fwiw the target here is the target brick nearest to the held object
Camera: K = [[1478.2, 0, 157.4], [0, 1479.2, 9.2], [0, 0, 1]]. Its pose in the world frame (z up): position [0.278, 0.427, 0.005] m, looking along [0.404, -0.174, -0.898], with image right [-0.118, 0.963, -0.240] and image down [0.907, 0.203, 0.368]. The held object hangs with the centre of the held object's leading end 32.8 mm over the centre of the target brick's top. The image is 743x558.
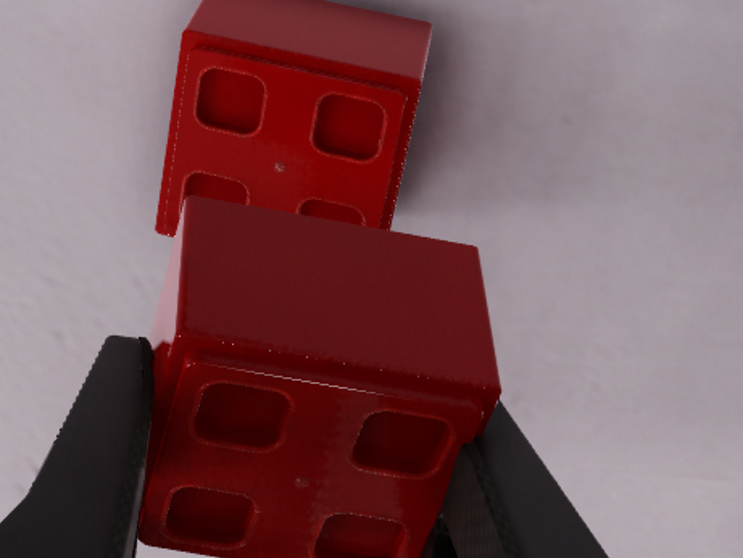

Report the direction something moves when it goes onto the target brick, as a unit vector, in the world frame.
[0.00, 0.00, -1.00]

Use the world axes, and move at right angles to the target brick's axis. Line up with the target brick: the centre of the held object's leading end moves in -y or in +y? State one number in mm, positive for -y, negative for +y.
7.7

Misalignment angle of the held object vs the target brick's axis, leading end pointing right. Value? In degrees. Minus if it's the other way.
-12.5

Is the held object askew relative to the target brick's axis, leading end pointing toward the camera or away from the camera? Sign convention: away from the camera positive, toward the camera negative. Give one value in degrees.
-9.7

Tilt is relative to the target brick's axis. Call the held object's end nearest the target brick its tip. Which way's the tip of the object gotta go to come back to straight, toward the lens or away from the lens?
Away

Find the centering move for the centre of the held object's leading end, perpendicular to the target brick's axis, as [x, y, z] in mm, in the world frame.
[0.0, -7.7, 0.0]

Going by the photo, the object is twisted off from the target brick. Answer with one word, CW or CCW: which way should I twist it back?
CCW

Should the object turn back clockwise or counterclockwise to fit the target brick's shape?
counterclockwise

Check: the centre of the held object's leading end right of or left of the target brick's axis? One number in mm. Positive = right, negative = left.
7.7

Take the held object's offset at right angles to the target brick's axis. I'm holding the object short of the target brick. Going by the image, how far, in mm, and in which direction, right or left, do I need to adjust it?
7.7 mm, left

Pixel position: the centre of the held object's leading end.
(299, 322)

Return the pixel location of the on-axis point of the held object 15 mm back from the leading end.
(301, 433)

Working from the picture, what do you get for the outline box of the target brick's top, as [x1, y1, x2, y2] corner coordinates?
[160, 45, 409, 284]

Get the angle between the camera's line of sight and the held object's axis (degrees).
46.2°

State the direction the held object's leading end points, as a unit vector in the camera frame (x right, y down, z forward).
[0.06, -0.56, 0.82]

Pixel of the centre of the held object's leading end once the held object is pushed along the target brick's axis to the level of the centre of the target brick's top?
(338, 180)
